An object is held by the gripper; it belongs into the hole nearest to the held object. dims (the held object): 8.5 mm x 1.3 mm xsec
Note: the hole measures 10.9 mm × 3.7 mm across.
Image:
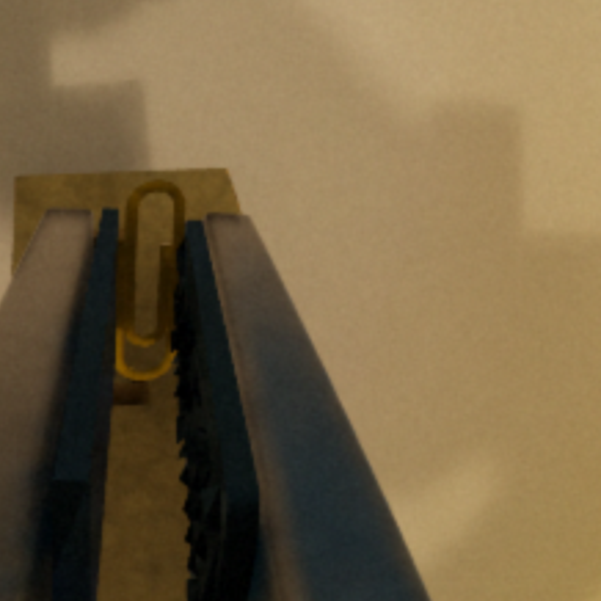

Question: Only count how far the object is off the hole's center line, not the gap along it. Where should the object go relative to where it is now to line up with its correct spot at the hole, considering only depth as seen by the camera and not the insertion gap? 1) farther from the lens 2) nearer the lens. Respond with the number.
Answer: 2
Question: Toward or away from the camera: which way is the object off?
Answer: Away from the camera
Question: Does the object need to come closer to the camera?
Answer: Yes.
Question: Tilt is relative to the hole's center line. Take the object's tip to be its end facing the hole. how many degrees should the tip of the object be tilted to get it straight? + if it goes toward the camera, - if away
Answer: -11°
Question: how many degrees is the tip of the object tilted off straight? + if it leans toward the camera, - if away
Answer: +11°
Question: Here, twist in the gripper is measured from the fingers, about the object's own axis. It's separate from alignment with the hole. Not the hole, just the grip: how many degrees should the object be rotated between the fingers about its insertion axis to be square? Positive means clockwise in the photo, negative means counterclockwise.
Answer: 9°
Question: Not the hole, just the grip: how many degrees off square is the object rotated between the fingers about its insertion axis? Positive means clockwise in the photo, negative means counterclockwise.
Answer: -9°
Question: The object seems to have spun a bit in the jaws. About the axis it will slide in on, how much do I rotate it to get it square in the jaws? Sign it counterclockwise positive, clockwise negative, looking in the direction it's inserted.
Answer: -9°
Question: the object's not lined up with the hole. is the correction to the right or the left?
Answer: to the left
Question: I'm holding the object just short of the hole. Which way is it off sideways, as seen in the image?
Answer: Right.
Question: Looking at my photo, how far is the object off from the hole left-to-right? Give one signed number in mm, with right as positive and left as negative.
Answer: +4.3 mm
